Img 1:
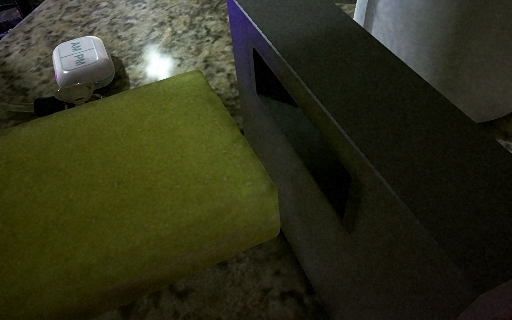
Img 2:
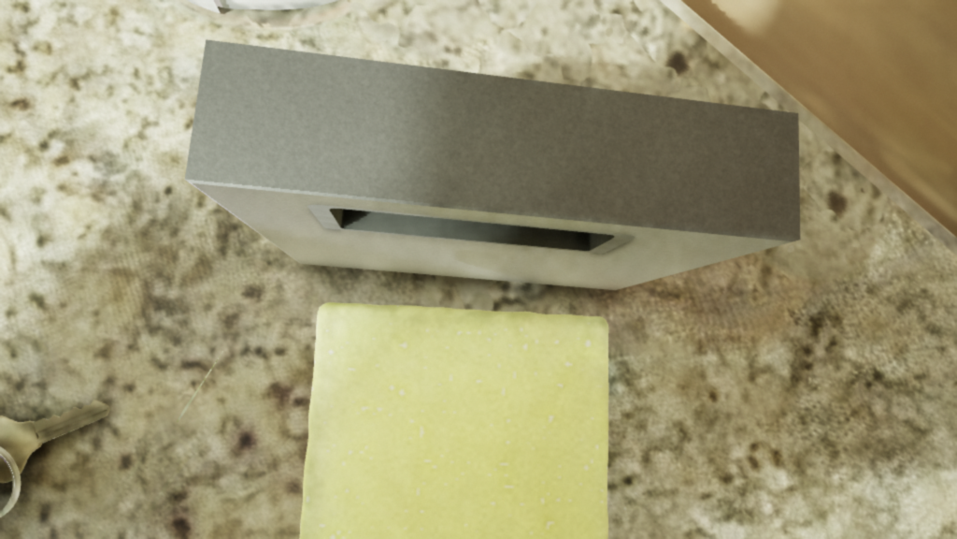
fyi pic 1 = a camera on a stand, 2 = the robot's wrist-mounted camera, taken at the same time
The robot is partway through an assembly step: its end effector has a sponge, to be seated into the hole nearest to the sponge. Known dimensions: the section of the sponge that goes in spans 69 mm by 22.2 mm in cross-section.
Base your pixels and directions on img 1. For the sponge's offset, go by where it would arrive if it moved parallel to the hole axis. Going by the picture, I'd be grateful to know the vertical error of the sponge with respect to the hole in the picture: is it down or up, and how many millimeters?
Up, 1.8 mm

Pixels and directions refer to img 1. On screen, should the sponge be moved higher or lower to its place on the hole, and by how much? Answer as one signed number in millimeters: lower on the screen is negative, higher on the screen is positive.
-1.8 mm

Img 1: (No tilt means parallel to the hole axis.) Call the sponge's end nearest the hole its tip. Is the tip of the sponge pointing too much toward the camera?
No

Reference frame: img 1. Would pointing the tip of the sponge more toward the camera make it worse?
No

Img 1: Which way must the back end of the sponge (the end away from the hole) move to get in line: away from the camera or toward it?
Away from the camera

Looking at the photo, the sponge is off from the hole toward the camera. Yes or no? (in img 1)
Yes
